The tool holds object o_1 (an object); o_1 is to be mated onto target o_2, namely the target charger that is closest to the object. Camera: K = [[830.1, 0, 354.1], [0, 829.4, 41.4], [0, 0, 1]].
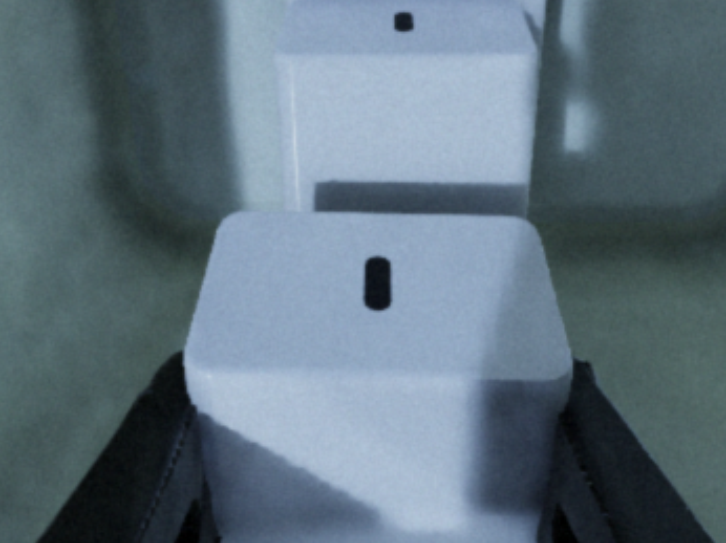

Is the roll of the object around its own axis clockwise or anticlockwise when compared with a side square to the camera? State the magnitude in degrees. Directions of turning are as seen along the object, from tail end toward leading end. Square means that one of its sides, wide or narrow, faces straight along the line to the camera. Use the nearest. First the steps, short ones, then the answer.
Across its leading end, its midline runs from (236, 331) to (515, 337)
Square to the camera, that would run from (236, 332) to (515, 336)
So it's rolled about 1° clockwise
Answer: clockwise, 1 degree
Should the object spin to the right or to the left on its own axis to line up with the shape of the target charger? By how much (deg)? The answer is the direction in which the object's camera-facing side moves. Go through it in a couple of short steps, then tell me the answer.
Across its leading end, its midline runs from (236, 331) to (515, 337)
Matched to the target charger, that would run from (237, 334) to (515, 334)
So it's rolled about 2° to the right
Answer: left, 2 degrees
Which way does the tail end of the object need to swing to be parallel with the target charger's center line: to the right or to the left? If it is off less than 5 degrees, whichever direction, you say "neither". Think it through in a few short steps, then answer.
Leading end at (375, 334)
20 mm back along its center line: (374, 467)
If it were straight, that would be at (372, 460)
The difference has a component of 2.5 px to the right
At about 8.78 px/mm, that's 2.5 / 8.78 = 0.3 mm
Its tail end leans asin(0.3 / 20) = 1° that way, so its leading end points to the left
Answer: neither
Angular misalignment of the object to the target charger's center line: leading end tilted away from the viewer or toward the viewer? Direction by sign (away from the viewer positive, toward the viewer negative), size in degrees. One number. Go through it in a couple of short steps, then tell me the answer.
If it were straight, the object would be seen about 42° from end-on
It's seen about 46° from end-on
Its tail end leans 46 - 42 = 4° away from the viewer, so its leading end points toward the viewer
Answer: -4
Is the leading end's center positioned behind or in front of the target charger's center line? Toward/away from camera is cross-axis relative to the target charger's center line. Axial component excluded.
behind
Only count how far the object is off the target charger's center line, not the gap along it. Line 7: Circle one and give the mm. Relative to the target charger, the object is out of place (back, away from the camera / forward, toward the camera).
Back, away from the camera, 9.8 mm
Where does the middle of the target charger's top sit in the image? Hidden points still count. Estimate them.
(404, 178)
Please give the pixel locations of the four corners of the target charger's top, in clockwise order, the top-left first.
(275, 55), (535, 54), (519, 289), (291, 286)
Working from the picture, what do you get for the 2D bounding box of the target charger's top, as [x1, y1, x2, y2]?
[275, 54, 535, 289]
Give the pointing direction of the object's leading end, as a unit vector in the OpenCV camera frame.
[0.03, -0.44, 0.90]
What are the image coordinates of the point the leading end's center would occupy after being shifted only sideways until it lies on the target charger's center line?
(407, 276)
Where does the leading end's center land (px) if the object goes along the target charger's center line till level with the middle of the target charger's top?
(378, 230)
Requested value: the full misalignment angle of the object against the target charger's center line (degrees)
3 degrees
